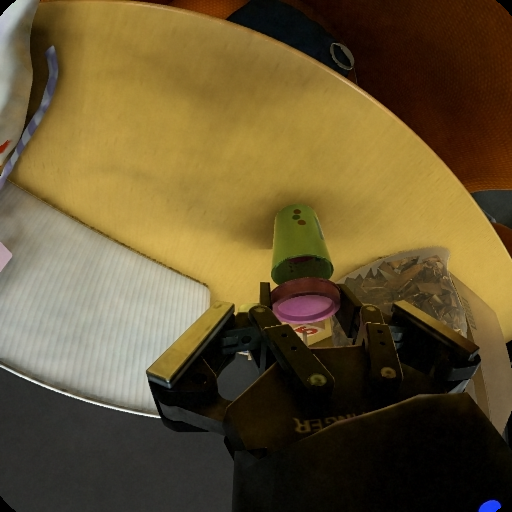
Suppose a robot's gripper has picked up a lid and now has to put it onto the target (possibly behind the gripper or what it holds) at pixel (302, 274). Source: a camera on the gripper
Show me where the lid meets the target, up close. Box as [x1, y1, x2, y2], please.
[250, 230, 370, 350]
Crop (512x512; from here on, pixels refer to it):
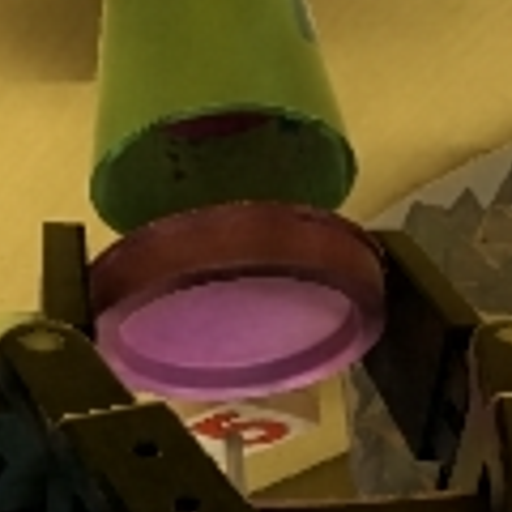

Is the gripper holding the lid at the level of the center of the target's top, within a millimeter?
No
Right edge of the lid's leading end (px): (384, 269)
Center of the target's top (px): (224, 188)
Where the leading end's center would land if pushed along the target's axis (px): (223, 195)
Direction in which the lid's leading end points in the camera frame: [0.01, -0.77, 0.63]
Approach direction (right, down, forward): [0.02, -0.79, 0.62]
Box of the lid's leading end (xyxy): [77, 201, 385, 355]

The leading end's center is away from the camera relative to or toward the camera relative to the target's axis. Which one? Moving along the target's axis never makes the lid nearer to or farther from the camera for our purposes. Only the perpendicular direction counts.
Away

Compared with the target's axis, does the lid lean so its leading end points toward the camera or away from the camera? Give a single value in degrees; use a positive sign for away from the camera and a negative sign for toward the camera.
1
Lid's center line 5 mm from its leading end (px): (235, 316)
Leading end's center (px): (232, 288)
